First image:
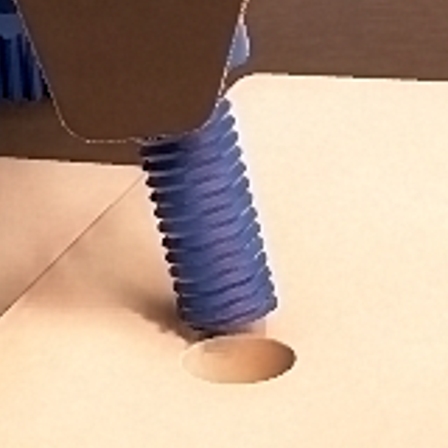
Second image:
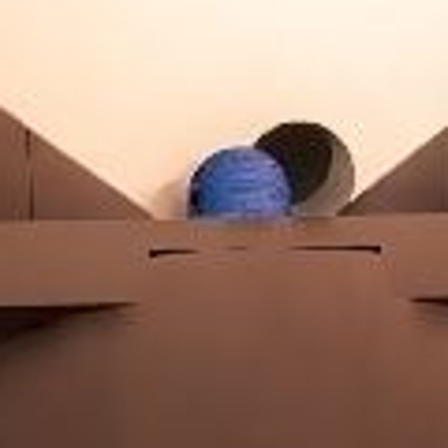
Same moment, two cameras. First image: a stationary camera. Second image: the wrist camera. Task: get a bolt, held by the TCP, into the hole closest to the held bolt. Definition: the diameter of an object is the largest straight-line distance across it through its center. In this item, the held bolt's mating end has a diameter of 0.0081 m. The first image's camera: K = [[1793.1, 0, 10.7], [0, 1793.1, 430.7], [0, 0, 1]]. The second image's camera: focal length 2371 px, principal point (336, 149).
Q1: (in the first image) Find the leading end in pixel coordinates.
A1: (229, 312)
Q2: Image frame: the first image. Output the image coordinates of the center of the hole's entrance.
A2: (238, 357)
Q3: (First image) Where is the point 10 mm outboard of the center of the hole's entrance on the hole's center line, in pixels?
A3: (235, 242)
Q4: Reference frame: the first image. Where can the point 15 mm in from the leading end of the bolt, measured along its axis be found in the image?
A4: (187, 139)
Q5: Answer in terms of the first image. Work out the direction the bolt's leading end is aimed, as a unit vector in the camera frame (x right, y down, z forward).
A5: [0.27, 0.89, 0.36]
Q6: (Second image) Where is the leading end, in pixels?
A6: (239, 194)
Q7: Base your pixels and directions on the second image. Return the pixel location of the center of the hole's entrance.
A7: (298, 178)
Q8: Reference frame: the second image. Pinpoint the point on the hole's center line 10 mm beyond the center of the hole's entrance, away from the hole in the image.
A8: (313, 196)
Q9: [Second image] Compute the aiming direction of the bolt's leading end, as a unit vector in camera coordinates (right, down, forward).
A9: [-0.06, -0.33, 0.94]
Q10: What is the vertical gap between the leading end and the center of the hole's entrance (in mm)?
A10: 1.8 mm
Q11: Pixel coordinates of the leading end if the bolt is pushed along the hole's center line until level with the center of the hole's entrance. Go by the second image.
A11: (237, 191)
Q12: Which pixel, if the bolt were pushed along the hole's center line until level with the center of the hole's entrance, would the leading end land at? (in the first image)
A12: (230, 331)
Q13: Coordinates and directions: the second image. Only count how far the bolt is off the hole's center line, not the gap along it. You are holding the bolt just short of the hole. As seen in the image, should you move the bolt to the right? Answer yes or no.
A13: Yes
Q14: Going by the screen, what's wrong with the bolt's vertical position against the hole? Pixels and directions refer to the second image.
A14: It's low
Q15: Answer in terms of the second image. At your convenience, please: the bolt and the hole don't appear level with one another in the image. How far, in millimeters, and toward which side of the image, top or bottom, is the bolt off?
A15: Toward the bottom, 1.0 mm
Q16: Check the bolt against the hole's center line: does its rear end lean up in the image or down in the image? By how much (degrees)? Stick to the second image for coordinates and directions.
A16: down, 12°
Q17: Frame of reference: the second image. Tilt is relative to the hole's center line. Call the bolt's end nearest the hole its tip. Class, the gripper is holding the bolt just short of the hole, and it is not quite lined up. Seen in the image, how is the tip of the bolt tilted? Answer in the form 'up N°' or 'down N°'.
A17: up 12°
